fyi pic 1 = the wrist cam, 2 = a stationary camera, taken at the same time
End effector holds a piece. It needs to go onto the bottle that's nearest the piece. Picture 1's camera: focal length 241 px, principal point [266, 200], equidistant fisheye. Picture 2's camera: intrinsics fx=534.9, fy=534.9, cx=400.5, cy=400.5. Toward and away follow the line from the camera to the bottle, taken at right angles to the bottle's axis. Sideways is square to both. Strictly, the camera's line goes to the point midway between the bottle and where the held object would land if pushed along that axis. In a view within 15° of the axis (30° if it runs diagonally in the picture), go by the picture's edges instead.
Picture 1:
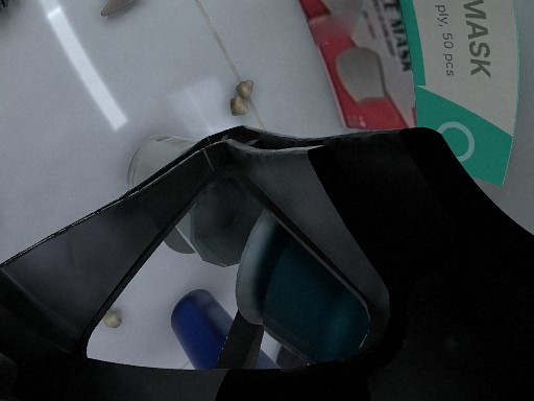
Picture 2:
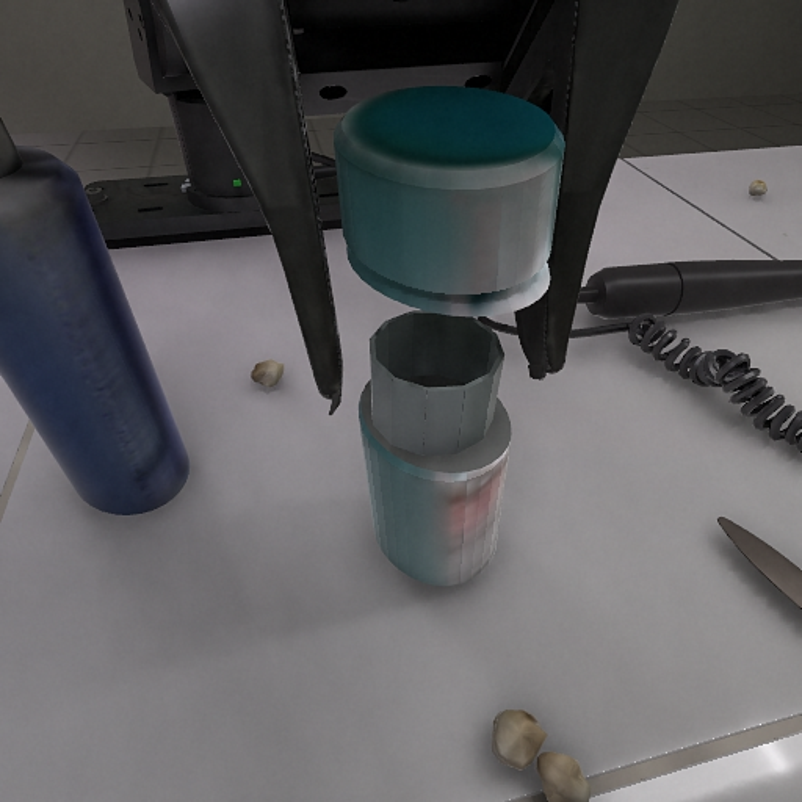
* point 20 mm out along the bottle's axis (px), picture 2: [441, 267]
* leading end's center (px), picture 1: [303, 248]
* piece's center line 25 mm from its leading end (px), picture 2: [456, 112]
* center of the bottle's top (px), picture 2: [435, 346]
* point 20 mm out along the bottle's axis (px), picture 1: [280, 249]
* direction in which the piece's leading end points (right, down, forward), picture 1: [-0.62, -0.26, 0.74]
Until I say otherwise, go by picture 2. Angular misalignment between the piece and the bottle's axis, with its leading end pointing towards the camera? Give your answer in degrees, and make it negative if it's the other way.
-0.6
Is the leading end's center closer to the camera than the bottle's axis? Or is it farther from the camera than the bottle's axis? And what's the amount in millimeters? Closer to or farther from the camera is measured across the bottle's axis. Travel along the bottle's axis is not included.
closer, 3.2 mm
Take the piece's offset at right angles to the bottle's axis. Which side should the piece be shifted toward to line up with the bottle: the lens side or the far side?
the far side
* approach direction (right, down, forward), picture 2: [-0.01, 0.73, 0.68]
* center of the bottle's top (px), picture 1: [237, 221]
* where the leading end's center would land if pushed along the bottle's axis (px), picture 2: [437, 355]
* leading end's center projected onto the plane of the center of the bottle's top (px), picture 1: [245, 215]
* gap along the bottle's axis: 24.6 mm
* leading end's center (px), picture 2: [445, 254]
